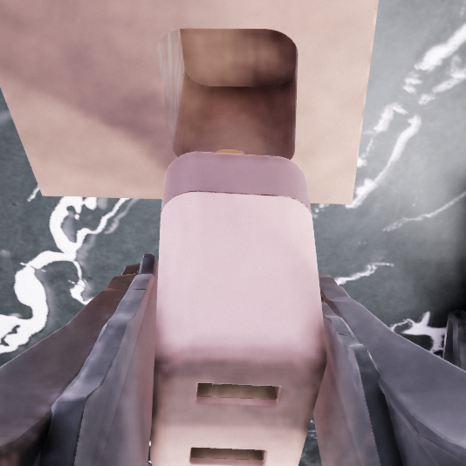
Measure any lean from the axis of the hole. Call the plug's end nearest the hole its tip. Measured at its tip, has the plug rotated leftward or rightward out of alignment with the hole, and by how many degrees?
Leftward, 4°
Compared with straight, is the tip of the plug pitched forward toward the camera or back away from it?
The tip is pitched back away from the camera.
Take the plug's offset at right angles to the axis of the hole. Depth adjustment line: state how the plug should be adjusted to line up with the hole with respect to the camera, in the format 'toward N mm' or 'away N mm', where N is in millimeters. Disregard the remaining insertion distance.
toward 14 mm
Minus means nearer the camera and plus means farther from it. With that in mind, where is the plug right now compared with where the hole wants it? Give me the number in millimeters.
+14 mm
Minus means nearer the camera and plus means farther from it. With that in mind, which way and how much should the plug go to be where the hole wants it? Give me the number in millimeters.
-14 mm
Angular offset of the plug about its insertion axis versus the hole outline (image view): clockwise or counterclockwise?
clockwise
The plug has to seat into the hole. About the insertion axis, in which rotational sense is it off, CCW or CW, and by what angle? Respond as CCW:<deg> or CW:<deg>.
CW:7
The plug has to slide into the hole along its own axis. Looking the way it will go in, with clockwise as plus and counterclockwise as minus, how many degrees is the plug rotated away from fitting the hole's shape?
+7°
